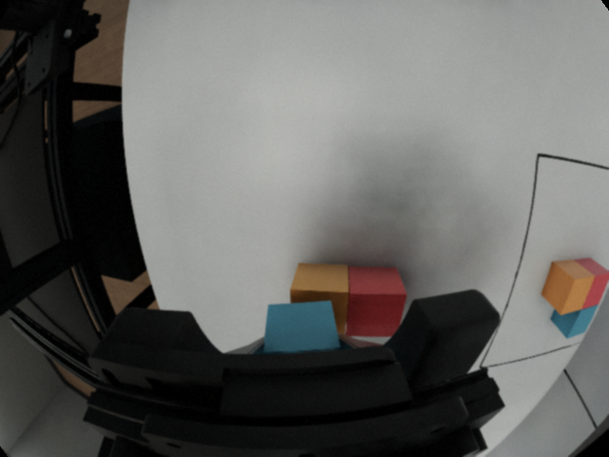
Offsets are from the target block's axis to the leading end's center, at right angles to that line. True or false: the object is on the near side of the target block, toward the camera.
False

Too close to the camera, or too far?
Too far.

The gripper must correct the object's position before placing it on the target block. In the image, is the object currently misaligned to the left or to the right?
To the left

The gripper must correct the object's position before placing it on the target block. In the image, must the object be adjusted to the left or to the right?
To the right

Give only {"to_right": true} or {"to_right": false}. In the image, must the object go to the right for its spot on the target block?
{"to_right": true}

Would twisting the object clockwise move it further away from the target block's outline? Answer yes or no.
No

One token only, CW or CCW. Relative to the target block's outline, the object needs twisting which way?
CW

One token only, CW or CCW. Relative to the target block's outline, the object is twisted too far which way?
CCW

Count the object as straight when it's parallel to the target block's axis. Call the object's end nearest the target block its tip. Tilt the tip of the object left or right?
Right
